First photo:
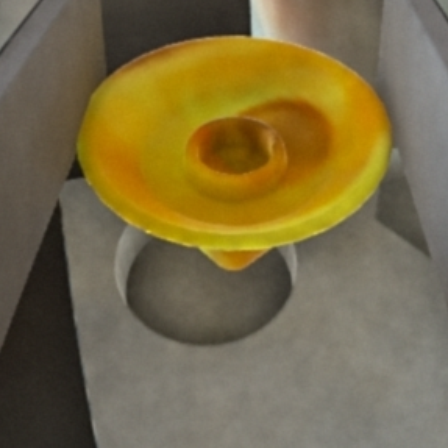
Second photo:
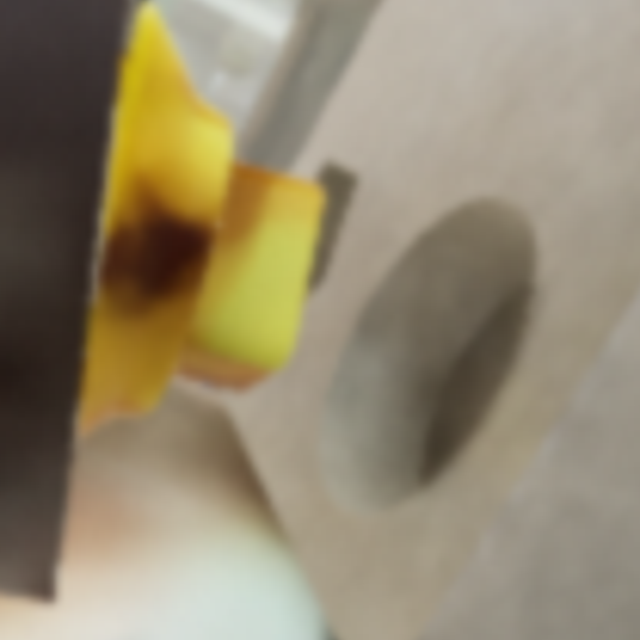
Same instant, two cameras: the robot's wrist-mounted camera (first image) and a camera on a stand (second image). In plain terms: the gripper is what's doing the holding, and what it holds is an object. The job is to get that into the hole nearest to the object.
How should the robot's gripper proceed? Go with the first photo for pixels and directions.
Tilt the object's rear end 11 degrees toward the camera, pivoting on its leading end. Shift the object 4.7 mm left and 1.9 mm toward the camera. Then guide it straight in.
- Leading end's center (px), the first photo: (235, 216)
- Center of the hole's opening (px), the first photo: (205, 261)
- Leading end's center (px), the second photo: (283, 295)
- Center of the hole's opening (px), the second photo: (414, 352)
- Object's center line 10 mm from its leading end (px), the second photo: (162, 262)
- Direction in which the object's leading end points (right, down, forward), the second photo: [0.96, 0.26, 0.05]
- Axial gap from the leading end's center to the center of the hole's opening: 9.7 mm
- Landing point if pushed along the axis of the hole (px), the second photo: (386, 345)
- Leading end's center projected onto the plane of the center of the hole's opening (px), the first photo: (236, 248)
